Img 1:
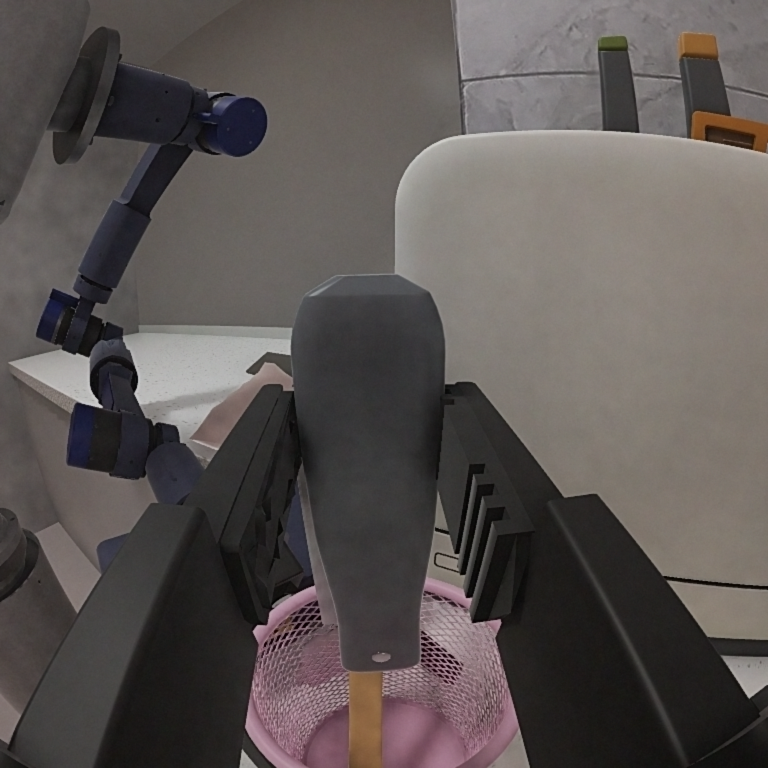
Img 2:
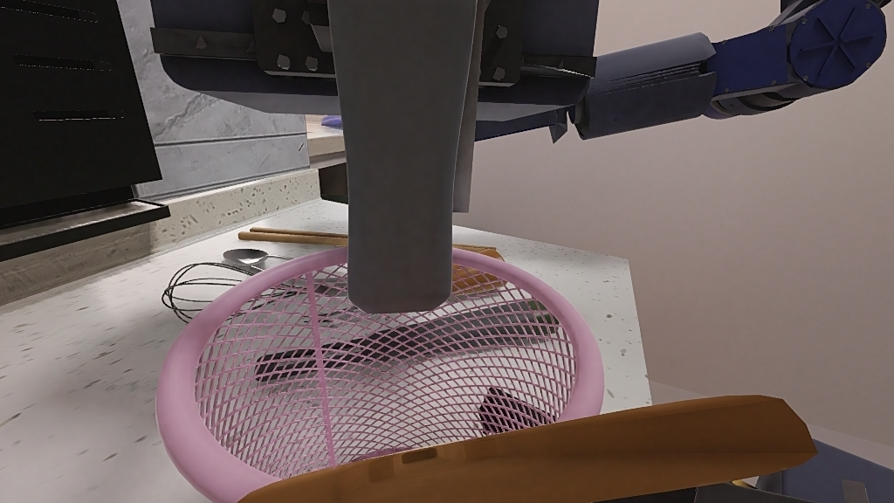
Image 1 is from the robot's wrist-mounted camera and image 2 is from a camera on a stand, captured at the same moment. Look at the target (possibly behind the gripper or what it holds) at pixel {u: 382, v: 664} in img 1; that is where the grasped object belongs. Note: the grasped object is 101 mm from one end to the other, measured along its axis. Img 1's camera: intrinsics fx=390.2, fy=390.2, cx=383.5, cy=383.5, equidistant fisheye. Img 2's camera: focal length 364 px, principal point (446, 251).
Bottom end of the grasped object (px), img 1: (380, 662)
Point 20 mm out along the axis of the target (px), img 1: (381, 624)
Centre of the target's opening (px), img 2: (398, 314)
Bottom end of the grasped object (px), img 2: (399, 304)
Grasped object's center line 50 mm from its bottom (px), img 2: (402, 48)
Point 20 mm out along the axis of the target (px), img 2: (398, 229)
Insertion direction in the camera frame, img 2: [-0.05, 0.92, 0.40]
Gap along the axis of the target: 2.1 mm
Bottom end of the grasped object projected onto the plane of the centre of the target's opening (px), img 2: (399, 313)
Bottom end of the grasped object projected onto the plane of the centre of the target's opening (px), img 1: (380, 665)
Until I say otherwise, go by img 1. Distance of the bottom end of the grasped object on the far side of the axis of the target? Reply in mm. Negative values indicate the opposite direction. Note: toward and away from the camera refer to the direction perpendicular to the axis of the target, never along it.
-0.5
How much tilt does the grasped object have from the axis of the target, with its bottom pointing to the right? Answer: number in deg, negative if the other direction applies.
1
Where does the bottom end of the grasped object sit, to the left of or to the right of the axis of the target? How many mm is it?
Left, 0.4 mm
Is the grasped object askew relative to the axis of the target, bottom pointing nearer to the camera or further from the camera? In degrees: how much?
Further, 3 degrees
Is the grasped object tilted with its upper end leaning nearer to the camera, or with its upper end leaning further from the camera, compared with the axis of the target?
Nearer
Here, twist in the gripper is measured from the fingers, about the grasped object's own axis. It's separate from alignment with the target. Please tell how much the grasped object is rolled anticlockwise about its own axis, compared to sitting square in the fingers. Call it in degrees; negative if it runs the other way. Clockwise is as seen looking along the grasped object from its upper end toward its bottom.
1
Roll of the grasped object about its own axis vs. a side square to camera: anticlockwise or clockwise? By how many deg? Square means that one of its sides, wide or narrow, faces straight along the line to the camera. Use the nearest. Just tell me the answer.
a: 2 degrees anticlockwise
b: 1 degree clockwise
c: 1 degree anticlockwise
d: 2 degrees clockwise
a
